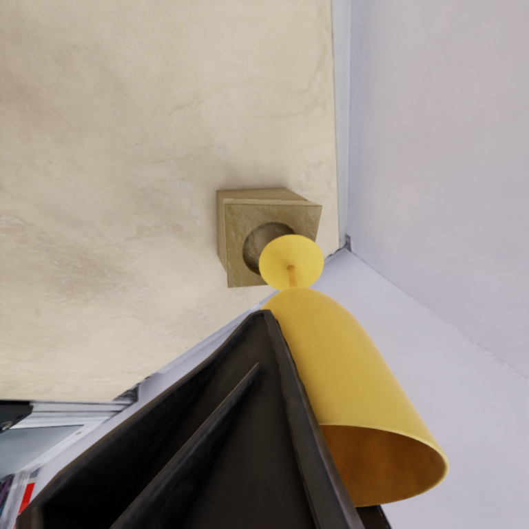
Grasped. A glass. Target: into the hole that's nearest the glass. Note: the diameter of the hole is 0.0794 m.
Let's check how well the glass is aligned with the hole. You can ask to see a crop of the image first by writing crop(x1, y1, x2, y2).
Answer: crop(200, 180, 480, 460)
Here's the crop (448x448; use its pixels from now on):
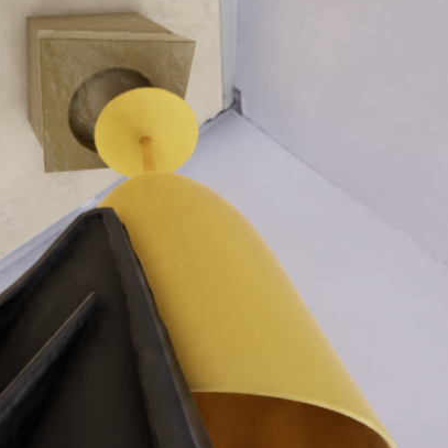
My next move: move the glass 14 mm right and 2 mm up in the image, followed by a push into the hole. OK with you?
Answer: Not yet. That move goes the wrong way. Swing the glass's rear end 16 deg right, pivoting on its leading end. Move the glass 14 mm left and 2 mm up in the image. Then slide it straight in.
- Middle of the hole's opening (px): (114, 114)
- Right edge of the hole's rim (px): (159, 110)
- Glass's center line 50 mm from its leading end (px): (151, 176)
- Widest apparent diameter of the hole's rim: 94 px
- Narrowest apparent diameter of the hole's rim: 83 px
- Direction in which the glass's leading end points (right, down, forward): [0.06, -0.48, 0.88]
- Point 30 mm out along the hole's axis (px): (124, 129)
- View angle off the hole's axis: 28 deg
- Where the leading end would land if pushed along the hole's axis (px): (130, 115)
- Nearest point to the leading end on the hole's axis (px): (127, 134)
